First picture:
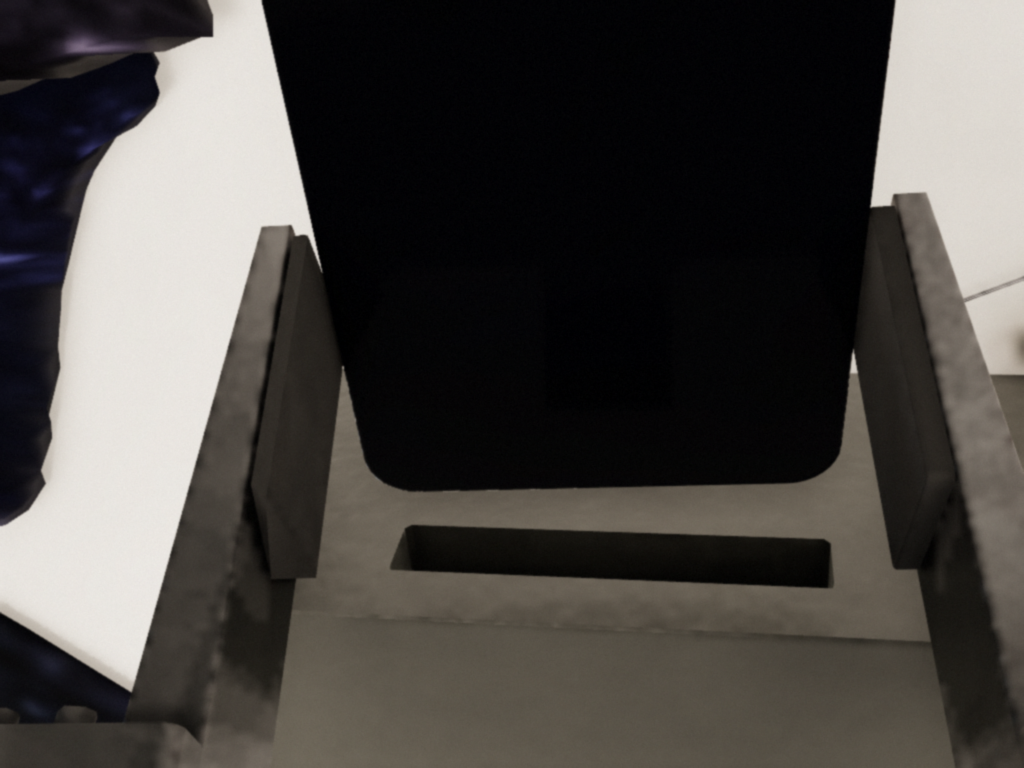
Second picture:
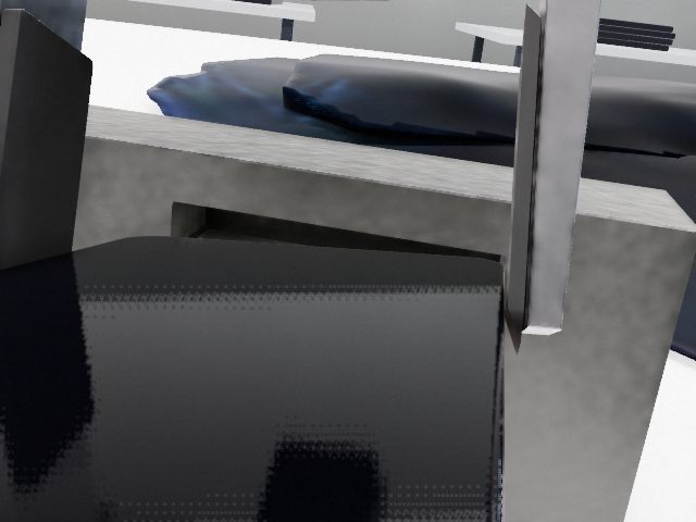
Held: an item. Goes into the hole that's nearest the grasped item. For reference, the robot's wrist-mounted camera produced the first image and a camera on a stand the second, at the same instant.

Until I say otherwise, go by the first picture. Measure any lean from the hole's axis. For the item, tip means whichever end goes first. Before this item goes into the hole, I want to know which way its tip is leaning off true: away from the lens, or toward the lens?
Away from the lens
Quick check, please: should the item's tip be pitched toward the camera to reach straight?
Yes
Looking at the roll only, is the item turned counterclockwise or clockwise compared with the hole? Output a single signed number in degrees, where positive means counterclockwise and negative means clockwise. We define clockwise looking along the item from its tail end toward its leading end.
6
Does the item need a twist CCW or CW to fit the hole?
It needs a 6° twist CW.
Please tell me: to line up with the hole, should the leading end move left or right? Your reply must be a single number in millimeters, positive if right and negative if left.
0
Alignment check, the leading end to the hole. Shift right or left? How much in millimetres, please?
0 mm
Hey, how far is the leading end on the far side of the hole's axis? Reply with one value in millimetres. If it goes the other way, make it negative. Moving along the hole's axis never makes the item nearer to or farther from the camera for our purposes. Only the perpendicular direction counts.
-2
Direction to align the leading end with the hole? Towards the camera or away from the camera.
Away
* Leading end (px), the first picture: [599, 464]
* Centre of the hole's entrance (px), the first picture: [607, 554]
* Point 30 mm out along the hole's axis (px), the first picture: [598, 404]
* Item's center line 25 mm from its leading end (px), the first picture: [593, 340]
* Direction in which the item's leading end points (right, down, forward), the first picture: [0.08, 0.77, 0.63]
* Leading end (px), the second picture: [312, 275]
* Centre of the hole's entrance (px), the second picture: [331, 255]
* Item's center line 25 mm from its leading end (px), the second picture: [277, 299]
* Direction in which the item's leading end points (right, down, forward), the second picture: [0.19, -0.15, 0.97]
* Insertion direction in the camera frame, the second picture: [0.18, -0.29, 0.94]
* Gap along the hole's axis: 20 mm
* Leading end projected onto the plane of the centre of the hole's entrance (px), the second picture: [332, 246]
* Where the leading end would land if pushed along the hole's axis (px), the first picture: [606, 562]
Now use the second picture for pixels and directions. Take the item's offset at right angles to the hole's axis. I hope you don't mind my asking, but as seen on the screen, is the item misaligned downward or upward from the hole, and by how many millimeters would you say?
Upward, 2 mm
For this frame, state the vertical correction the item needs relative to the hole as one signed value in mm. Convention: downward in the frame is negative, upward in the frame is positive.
-2 mm
